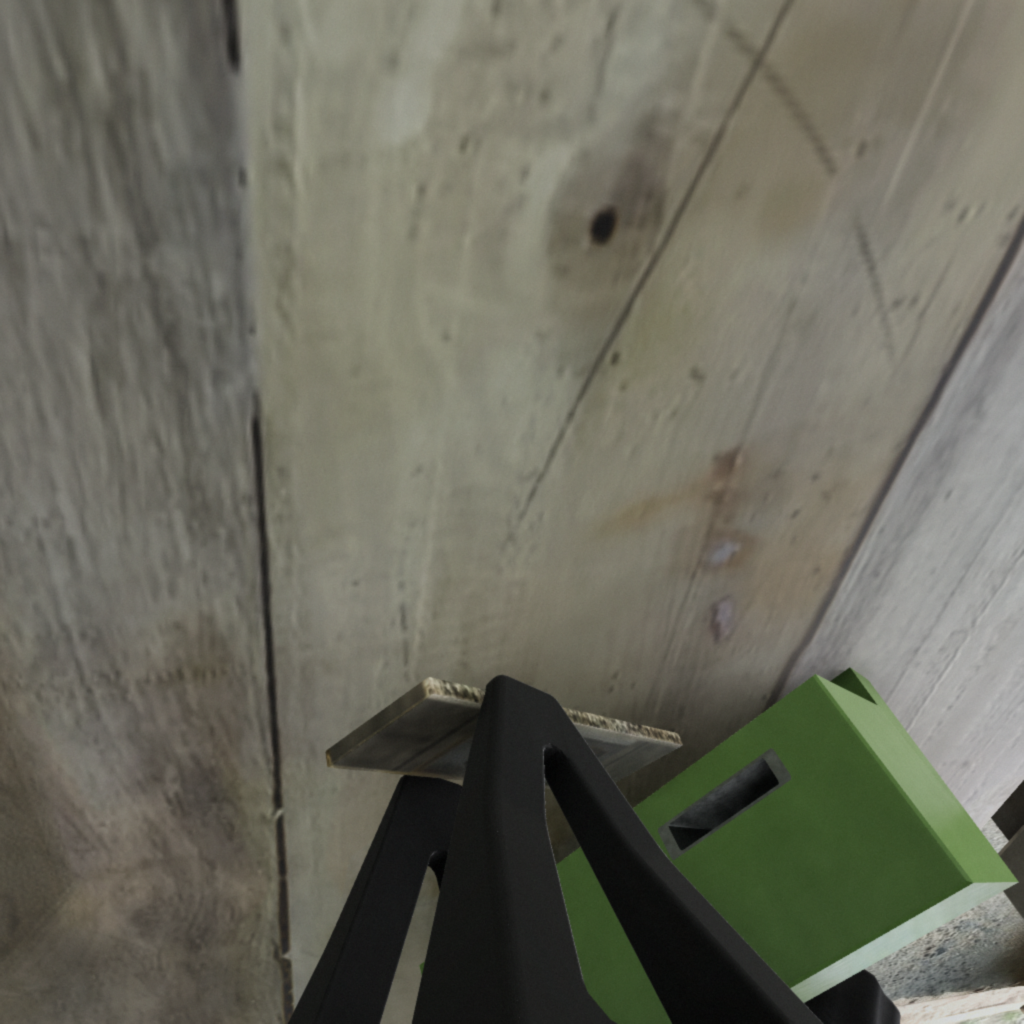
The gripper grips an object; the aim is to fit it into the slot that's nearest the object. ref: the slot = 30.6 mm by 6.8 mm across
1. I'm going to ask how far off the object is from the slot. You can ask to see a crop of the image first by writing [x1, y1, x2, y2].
[250, 390, 850, 990]
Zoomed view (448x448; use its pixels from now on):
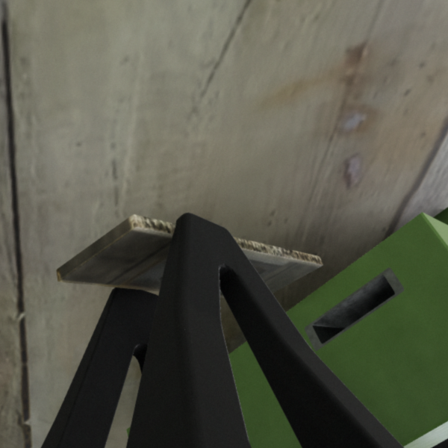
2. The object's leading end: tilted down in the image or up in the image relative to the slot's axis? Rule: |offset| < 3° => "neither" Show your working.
Leading end at [288, 279]
50 mm back along its center line: [188, 263]
If it were straight, that would be at [186, 259]
The difference has a component of 4.2 px down in the image
At about 3.99 px/mm, that's 4.2 / 3.99 = 1.1 mm
Its rear end leans asin(1.1 / 50) = 1° that way, so its leading end points up in the image
Answer: neither
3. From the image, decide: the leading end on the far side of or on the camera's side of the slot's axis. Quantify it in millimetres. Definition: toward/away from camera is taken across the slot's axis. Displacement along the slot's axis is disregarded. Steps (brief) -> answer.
Leading end at [288, 279], slot at [352, 309]
Gap along the axis ≈ 16.0 mm
Pushed straight in, it lands at [313, 284]
Its miss has a component of 40.9 px away from the camera
Scale that way ≈ 2.75 px/mm
Offset = 40.9 / 2.75 = 14.9 mm
Answer: 14.9 mm to the far side
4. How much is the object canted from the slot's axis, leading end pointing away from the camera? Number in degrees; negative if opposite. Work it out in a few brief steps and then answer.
If it were straight, the object would be seen about 32° from end-on
It's seen about 31° from end-on
Its rear end leans 32 - 31 = 1° towards the camera, so its leading end points away from the camera
Answer: 1
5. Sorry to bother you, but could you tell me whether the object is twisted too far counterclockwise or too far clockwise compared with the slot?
Clockwise
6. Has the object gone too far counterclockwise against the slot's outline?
No
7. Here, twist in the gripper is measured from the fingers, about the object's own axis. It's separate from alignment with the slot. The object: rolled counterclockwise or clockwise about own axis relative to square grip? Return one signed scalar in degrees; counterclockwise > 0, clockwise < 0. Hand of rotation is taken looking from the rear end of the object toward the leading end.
-4
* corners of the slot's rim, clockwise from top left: [311, 325], [383, 274], [395, 293], [321, 344]
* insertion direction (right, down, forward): [0.65, 0.34, 0.68]
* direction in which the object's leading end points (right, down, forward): [0.64, 0.32, 0.70]
